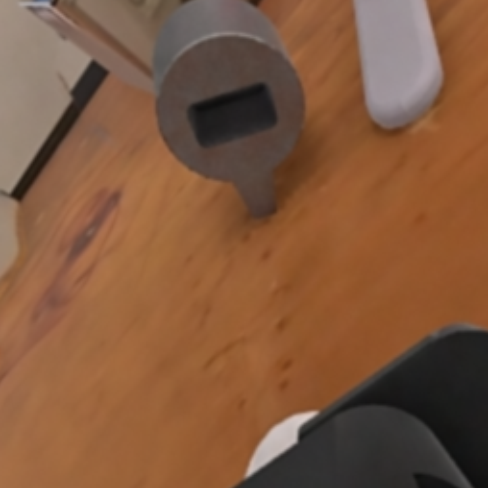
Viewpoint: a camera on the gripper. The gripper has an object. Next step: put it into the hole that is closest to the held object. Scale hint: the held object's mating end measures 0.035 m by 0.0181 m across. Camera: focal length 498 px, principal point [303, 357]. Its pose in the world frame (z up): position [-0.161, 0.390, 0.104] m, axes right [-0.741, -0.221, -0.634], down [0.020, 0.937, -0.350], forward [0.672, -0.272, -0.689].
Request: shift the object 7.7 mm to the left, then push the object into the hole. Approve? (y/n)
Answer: No. That move goes the wrong way. Tilt the object's rear end 16° to the left and 12° nearer to the camera, pivoting on its leading end. Roll it 27° anticlockwise, as seen from its rear end. Shift the object 7.7 mm to the right. Then push it straight in.
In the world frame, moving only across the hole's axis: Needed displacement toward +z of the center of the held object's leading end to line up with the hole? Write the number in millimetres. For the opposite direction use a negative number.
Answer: -3.8
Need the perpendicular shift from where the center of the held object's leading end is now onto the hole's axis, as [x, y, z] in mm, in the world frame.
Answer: [-5.6, -3.6, -3.8]
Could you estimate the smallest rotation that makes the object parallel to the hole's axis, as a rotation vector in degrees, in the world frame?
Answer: [16, 10, -7]
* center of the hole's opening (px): [233, 116]
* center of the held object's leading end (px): [284, 426]
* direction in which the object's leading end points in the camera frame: [-0.49, -0.78, 0.38]
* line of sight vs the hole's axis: 27°
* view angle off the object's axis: 73°
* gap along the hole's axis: 155.7 mm
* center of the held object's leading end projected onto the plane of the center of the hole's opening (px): [216, 121]
